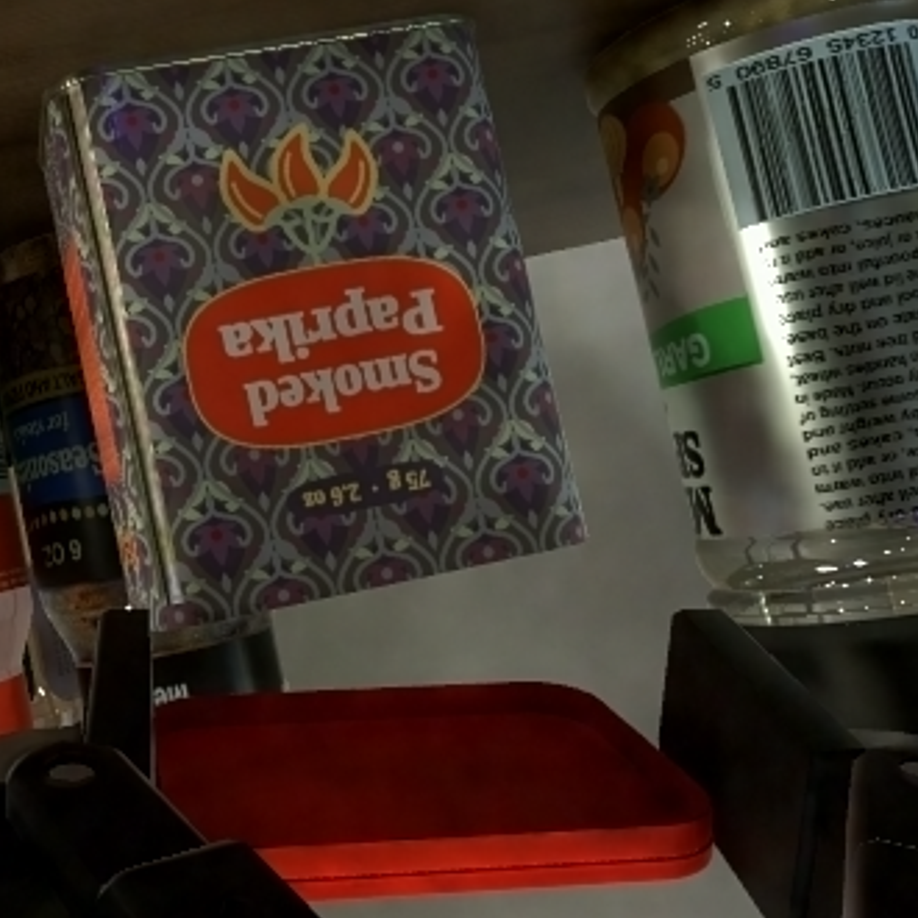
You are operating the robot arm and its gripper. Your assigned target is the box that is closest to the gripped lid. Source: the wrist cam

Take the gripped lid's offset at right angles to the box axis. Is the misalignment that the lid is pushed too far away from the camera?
No

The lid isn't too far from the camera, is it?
No, it isn't.

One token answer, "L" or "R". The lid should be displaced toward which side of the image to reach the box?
L

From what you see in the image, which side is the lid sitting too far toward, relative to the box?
The right

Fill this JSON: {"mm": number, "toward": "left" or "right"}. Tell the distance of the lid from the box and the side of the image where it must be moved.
{"mm": 3, "toward": "left"}

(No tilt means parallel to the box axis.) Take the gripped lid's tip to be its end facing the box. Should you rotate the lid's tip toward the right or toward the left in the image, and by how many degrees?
Toward the left, 12.2°

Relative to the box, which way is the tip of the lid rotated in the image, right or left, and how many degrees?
Right, 12.2 degrees

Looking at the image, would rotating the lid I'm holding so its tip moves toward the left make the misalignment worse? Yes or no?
No

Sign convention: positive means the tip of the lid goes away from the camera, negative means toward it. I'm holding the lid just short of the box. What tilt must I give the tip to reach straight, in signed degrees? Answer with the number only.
12.9

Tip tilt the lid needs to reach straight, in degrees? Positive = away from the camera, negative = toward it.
+12.9°

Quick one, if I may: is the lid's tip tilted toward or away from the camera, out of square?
Toward
